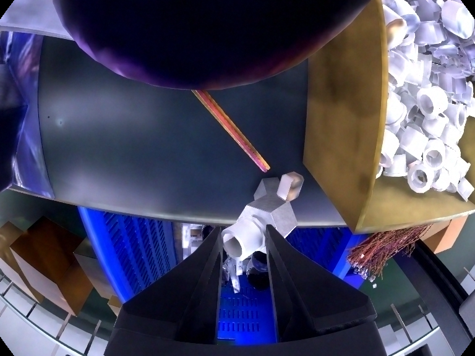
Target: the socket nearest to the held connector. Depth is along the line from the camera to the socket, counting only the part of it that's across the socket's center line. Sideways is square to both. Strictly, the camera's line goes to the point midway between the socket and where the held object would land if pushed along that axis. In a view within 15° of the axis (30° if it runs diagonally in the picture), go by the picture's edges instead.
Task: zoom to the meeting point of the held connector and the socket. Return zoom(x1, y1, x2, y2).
zoom(210, 170, 320, 280)
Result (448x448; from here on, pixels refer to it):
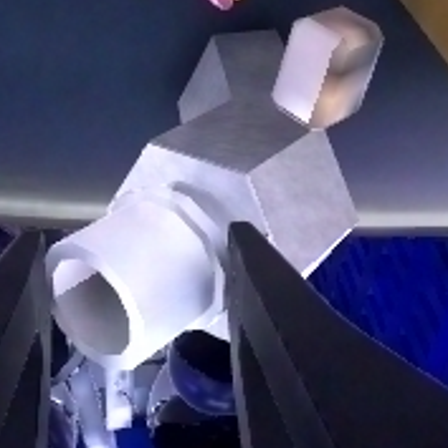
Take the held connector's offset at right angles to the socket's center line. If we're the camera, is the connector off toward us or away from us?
toward us
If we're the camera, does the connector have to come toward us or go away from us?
away from us
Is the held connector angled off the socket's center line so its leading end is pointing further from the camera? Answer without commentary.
no
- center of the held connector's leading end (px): (172,255)
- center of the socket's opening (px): (190,245)
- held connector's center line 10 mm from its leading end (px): (126,285)
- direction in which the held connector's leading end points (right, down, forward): [0.70, -0.25, 0.67]
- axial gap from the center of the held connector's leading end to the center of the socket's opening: 17.0 mm
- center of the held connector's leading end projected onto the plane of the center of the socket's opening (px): (234,213)
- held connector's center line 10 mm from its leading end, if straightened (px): (129,284)
